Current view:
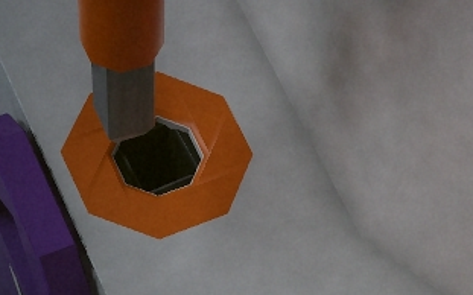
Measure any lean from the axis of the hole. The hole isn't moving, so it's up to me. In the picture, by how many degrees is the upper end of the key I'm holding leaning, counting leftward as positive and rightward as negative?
3°
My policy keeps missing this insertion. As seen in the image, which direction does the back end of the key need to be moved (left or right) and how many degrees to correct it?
Right, 3 degrees
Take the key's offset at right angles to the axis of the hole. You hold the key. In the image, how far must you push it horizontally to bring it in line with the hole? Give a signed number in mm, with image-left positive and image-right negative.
-6.3 mm
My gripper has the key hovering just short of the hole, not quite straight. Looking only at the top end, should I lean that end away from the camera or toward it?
Toward the camera.
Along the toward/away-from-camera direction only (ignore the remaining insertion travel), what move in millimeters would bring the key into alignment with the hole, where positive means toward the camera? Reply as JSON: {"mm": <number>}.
{"mm": -4.9}
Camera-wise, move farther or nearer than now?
Farther
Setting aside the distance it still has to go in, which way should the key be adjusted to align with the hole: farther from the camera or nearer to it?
Farther
